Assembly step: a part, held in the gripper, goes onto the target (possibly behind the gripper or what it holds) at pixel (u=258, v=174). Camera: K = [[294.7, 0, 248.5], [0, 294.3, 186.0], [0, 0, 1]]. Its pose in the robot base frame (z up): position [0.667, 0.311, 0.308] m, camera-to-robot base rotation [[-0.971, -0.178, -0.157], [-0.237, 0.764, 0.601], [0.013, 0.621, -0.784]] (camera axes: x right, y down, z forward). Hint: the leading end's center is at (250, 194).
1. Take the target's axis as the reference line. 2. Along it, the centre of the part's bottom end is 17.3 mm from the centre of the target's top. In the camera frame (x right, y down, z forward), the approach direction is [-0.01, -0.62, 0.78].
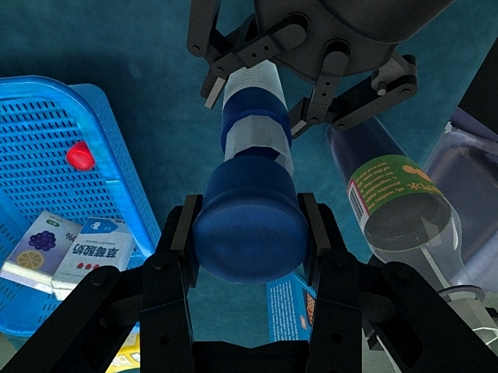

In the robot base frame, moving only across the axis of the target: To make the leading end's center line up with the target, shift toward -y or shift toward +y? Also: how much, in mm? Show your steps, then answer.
Move to the right ≈ 4.9 mm, along [-0.96, -0.28, 0.00]
Move away from the viewer ≈ 0.3 mm, along [-0.28, 0.96, 0.00]
y: 4.9 × -0.28 + 0.3 × 0.96 = -1.1 mm
Answer: -y, 1.1 mm
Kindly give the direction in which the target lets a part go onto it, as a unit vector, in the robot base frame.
[0.00, 0.00, -1.00]
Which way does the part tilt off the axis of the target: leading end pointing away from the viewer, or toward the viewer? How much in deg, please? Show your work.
If it were straight, the part would be seen about 40° from end-on
It's seen about 36° from end-on
Its rear end leans 40 - 36 = 4° toward the viewer, so its leading end points away from the viewer
Answer: Away, 4°
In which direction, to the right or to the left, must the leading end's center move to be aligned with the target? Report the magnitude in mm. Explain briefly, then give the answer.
Leading end at (250, 194), target at (258, 174)
Gap along the axis ≈ 17.3 mm
Pushed straight on, it lands at (249, 174)
Its miss has a component of 8.8 px to the left
Scale that way ≈ 1.8 px/mm
Offset = 8.8 / 1.8 = 4.9 mm
Answer: Right, 4.9 mm
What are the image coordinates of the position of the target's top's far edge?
(259, 201)
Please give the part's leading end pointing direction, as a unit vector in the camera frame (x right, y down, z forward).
[0.00, -0.56, 0.83]
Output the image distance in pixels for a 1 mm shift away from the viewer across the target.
1.5
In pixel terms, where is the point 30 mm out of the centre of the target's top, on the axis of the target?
(260, 211)
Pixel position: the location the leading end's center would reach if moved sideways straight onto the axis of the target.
(259, 194)
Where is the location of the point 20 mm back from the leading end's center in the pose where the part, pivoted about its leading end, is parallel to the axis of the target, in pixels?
(250, 222)
